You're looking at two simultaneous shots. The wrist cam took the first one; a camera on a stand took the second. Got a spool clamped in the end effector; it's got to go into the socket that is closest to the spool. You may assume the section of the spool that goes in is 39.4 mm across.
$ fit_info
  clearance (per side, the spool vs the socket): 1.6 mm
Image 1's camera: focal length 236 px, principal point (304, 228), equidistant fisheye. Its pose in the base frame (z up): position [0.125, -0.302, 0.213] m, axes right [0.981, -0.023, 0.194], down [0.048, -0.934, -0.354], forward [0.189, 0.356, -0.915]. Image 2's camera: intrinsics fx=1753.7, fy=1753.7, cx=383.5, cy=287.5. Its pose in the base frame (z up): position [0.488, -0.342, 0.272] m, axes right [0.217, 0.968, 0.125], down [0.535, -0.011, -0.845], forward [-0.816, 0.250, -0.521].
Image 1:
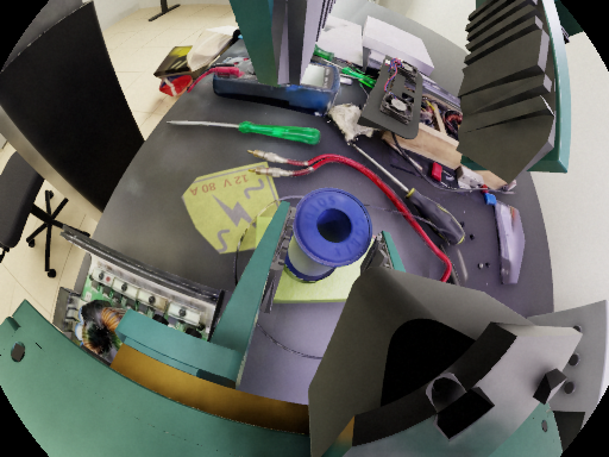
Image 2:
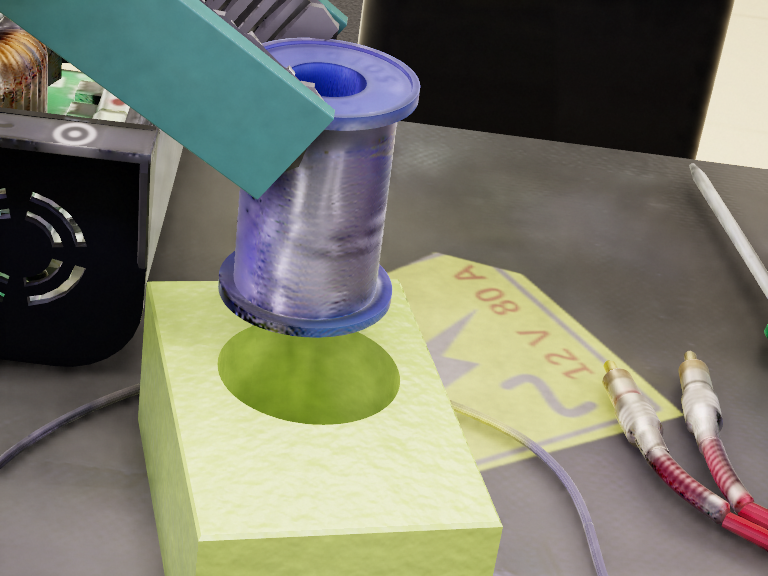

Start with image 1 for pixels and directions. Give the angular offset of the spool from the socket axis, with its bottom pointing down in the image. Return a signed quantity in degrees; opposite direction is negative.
-1.5

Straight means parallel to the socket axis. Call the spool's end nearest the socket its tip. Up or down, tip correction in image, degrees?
Down 1.5°

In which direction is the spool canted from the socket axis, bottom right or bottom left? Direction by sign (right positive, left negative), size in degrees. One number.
0.9

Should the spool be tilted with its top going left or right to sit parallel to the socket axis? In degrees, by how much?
0.9° right

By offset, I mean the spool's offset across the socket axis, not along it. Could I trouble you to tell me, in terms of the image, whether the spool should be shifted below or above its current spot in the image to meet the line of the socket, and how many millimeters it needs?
Above, 3 mm

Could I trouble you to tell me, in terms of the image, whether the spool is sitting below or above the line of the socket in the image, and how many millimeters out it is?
Below, 3 mm
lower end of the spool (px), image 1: (311, 252)
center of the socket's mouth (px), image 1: (307, 256)
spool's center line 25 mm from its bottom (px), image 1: (320, 242)
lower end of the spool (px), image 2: (305, 290)
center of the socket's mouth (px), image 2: (309, 369)
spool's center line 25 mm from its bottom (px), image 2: (313, 192)
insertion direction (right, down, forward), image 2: [-0.12, 0.84, 0.52]
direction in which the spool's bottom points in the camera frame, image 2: [-0.10, 0.85, 0.51]
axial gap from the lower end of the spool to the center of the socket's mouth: 21 mm
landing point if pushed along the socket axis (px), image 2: (296, 365)
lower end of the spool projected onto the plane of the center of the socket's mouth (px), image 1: (305, 259)

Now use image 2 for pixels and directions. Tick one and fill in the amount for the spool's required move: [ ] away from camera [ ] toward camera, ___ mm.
Toward camera, 1 mm

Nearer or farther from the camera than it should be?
farther
